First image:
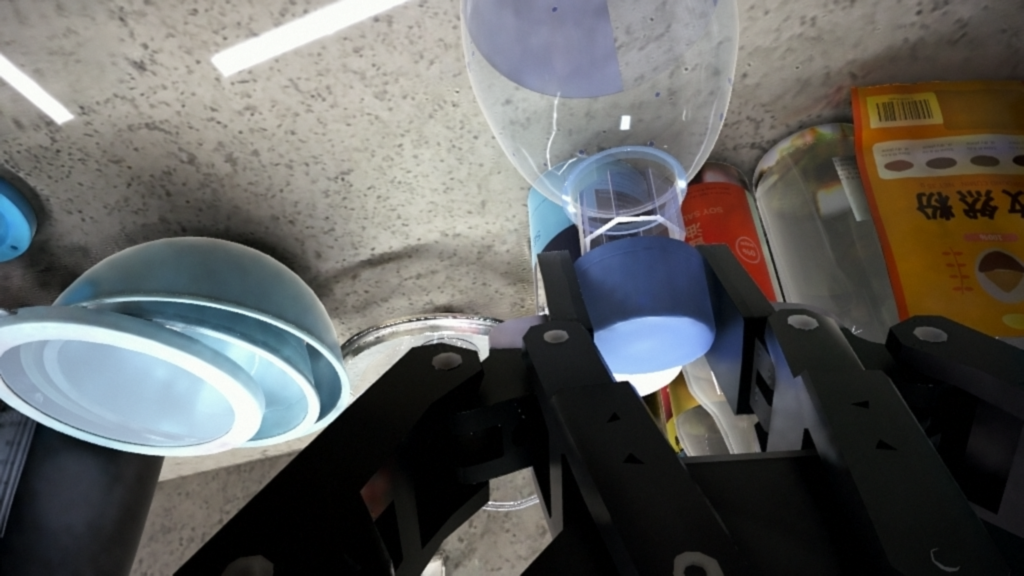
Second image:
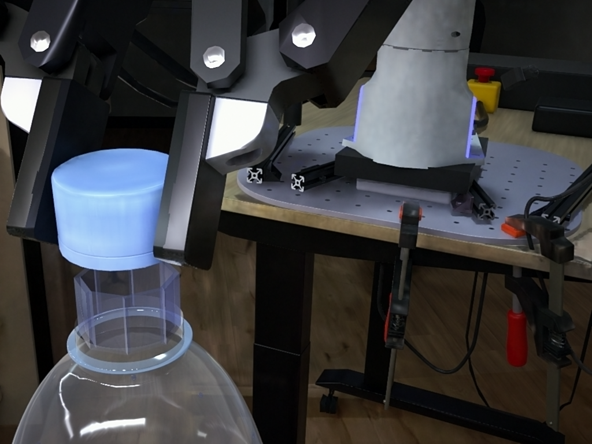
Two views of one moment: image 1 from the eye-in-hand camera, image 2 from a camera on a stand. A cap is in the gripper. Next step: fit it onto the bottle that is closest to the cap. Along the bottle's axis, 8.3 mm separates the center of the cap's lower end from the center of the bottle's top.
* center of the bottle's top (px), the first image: [633, 249]
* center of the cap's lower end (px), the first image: [634, 273]
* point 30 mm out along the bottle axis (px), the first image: [652, 362]
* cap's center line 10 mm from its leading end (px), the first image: [640, 312]
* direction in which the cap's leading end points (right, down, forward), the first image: [-0.05, -0.86, 0.51]
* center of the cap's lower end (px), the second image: [125, 240]
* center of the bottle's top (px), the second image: [127, 275]
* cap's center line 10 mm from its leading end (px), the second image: [121, 202]
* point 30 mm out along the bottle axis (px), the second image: [120, 155]
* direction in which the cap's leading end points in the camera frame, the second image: [-0.03, 0.90, 0.43]
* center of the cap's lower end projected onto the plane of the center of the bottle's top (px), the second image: [127, 271]
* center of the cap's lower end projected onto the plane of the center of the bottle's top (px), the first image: [629, 244]
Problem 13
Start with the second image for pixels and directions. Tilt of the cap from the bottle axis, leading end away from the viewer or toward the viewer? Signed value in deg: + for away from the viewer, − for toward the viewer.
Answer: 5
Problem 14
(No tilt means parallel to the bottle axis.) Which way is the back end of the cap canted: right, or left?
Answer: It's canted left.
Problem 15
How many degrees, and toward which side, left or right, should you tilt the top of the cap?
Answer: 2 degrees, right
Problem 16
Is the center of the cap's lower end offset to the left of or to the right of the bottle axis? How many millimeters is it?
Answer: 0 mm
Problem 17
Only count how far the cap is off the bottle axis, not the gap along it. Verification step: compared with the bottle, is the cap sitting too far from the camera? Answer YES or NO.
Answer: YES
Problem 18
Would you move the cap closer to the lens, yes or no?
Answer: Yes
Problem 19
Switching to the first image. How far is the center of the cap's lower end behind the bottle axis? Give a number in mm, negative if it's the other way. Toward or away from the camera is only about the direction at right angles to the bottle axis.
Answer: -2
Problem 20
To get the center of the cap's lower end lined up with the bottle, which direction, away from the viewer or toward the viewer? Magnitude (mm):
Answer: away, 2 mm
